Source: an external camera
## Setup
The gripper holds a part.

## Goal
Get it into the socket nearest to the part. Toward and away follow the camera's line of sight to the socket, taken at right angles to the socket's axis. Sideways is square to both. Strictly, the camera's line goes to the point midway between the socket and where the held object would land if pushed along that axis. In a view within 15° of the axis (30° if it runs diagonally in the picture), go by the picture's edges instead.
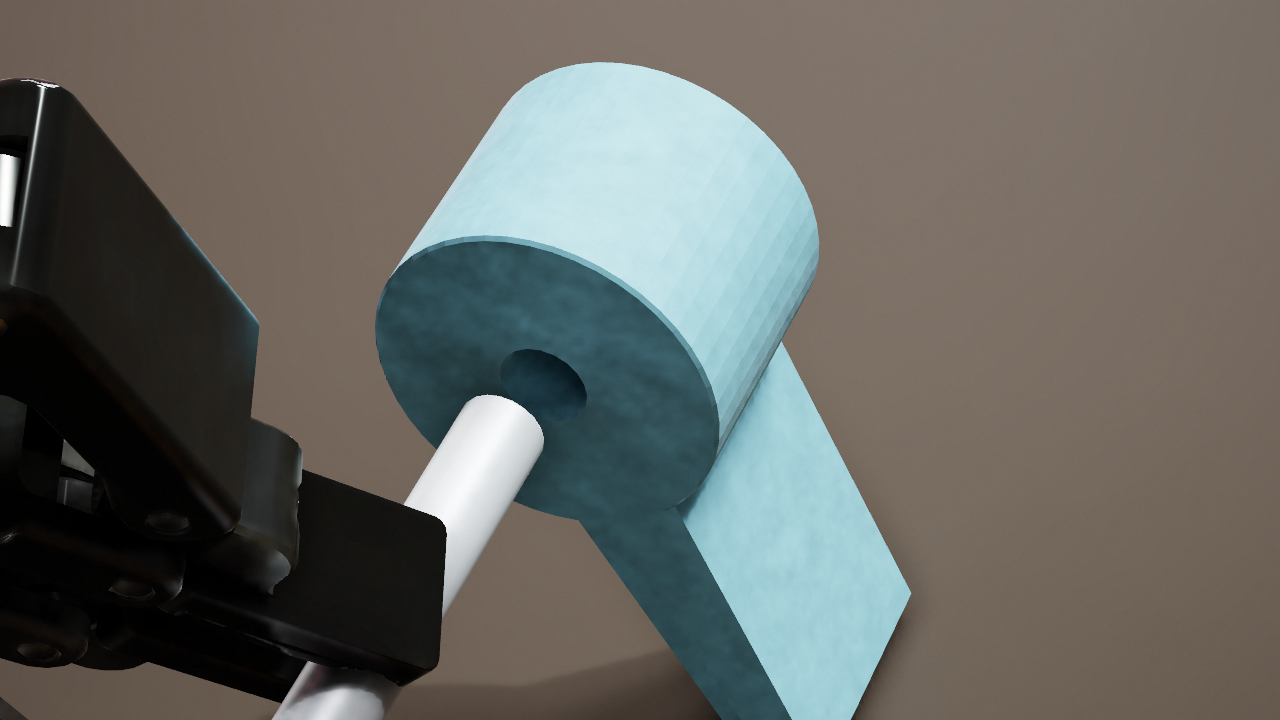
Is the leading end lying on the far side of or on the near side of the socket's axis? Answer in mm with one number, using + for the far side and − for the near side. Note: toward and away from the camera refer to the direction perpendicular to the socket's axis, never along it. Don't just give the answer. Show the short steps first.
Leading end at (503, 427), socket at (543, 385)
Gap along the axis ≈ 12.8 mm
Pushed straight in, it lands at (540, 366)
Its miss has a component of 14.4 px to the near side
Scale that way ≈ 4.82 px/mm
Offset = 14.4 / 4.82 = 3.0 mm
Answer: -3.0
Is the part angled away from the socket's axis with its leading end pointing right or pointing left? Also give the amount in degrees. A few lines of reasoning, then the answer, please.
Leading end at (503, 427)
50 mm back along its center line: (346, 689)
If it were straight, that would be at (345, 686)
The difference has a component of 2.7 px right
At about 7.96 px/mm, that's 2.7 / 7.96 = 0.3 mm
Its back end leans asin(0.3 / 50) = 0° that way
Answer: 0°
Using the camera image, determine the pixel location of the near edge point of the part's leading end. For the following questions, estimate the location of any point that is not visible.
(518, 402)
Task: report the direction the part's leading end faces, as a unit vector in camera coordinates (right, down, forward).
[0.37, -0.65, 0.67]
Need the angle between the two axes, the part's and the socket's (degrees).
0°
